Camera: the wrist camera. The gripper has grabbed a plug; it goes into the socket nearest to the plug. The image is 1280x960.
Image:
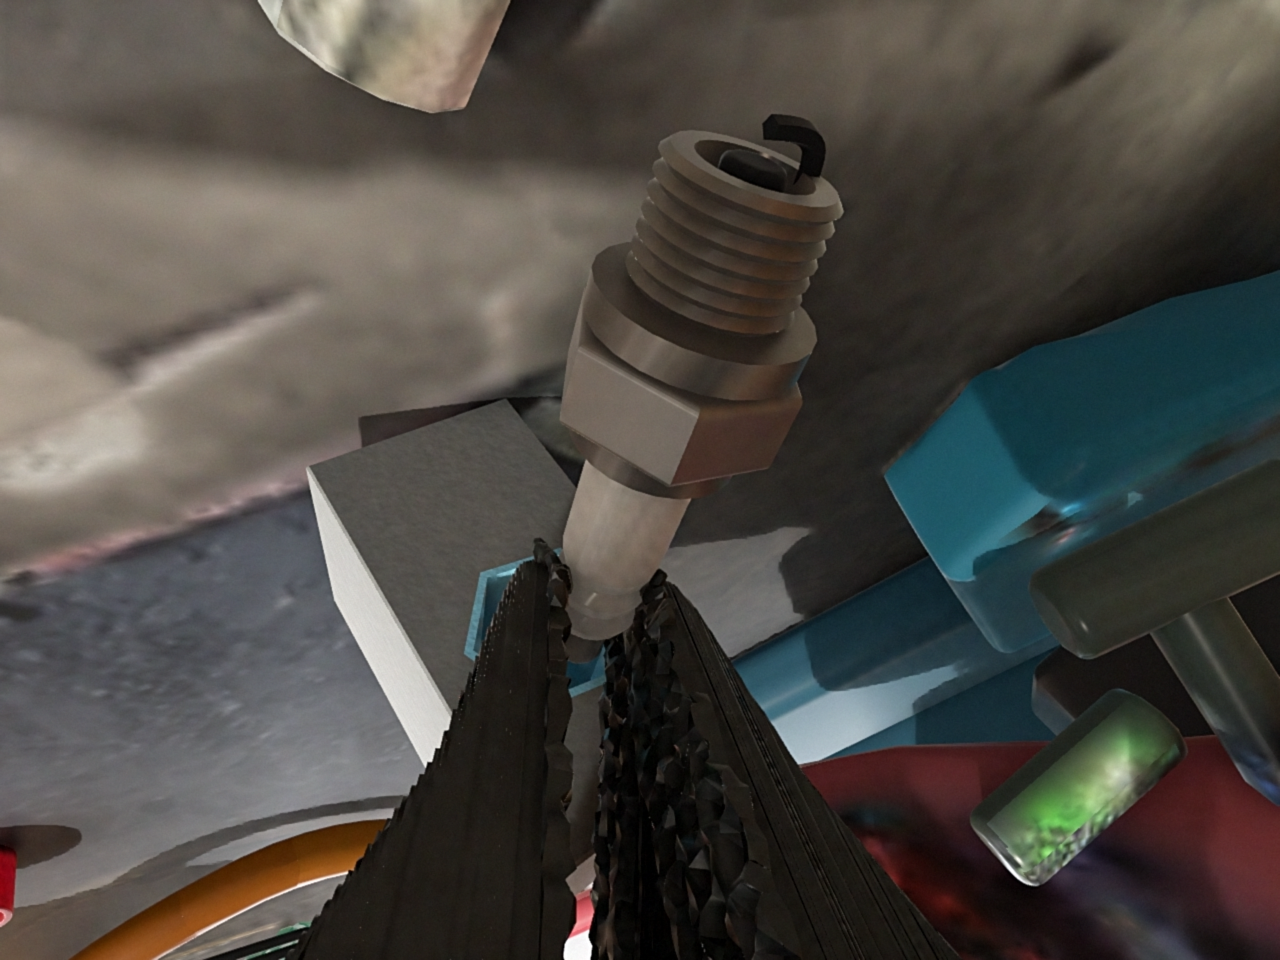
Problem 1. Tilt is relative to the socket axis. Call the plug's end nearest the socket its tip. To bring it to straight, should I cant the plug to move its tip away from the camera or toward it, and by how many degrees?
Tip away from the camera, 10.5°
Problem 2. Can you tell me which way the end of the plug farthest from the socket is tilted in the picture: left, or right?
Right
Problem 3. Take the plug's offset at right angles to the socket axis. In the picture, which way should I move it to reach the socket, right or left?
left
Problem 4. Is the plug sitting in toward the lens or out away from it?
in
